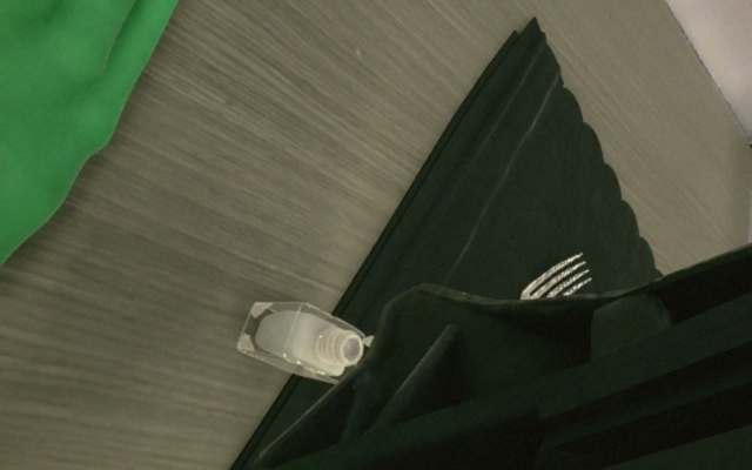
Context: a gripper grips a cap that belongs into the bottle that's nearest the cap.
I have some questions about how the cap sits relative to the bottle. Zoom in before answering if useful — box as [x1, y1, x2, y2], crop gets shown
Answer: [300, 280, 420, 400]
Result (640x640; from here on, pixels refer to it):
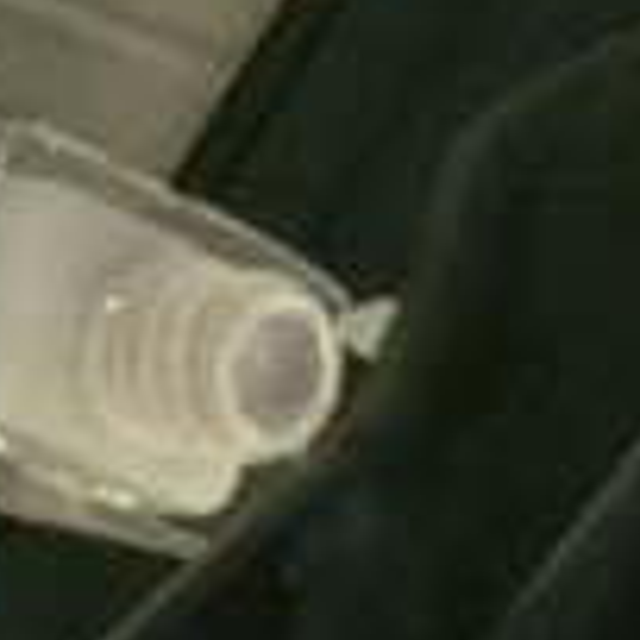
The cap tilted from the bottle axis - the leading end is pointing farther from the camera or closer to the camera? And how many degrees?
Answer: Can't tell exactly from this view: somewhere between 9° closer and 24° farther. I'd look again from closer, or from another side.
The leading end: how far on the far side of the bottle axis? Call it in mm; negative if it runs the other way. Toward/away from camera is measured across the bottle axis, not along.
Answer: 4.0
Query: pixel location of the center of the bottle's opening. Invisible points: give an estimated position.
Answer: (281, 370)
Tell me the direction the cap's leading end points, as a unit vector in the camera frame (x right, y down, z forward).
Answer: [-0.55, 0.09, 0.83]
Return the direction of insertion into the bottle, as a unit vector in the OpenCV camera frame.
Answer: [-0.69, 0.06, 0.73]
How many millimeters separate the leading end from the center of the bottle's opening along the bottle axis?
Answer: 1.5 mm
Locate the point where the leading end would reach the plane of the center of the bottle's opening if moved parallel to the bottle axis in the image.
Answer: (336, 324)
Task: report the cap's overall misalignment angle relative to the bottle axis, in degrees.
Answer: 10°
